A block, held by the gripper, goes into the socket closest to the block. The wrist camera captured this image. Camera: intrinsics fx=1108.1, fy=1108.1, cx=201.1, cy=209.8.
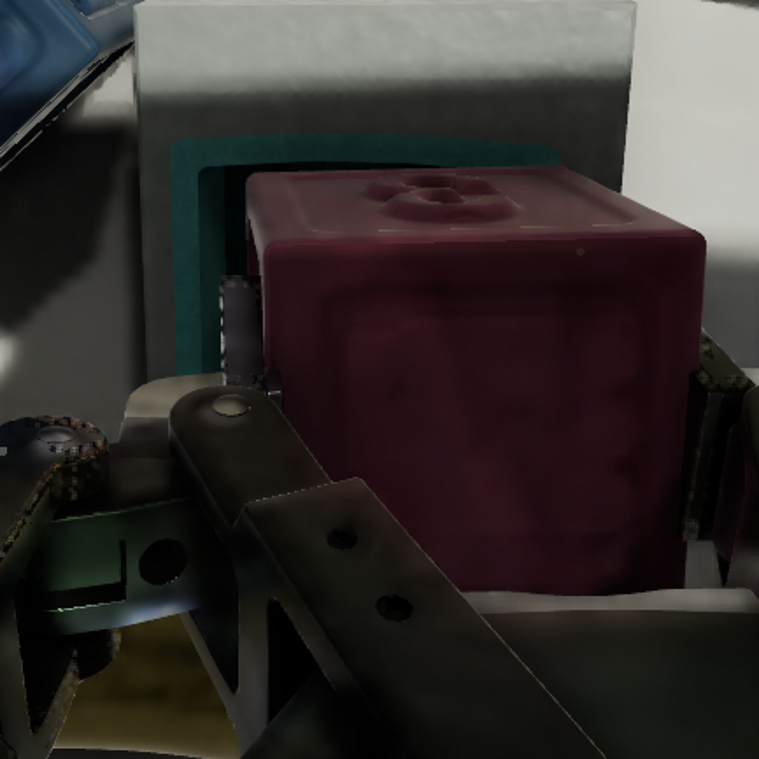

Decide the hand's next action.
Swing the block's tail end 10° to the left and 5° further from the camera, pivoting on its leading end. Shift the block 8.2 mm to the left and 4.4 mm further from the camera. Then guide it straight in.
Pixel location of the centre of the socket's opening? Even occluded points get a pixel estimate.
(356, 320)
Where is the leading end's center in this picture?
(403, 321)
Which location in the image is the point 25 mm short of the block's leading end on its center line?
(434, 370)
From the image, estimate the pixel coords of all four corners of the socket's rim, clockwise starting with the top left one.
(197, 159), (529, 165), (509, 475), (203, 456)
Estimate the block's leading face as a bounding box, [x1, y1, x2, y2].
[245, 163, 565, 470]
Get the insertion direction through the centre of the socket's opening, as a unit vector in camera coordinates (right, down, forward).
[0.17, -0.27, 0.95]
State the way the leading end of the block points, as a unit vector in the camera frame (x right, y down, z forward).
[0.00, -0.19, 0.98]
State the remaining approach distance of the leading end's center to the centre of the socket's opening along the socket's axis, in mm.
10.5 mm
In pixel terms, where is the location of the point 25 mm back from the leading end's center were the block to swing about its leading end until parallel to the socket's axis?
(404, 383)
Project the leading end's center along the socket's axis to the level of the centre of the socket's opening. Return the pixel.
(403, 299)
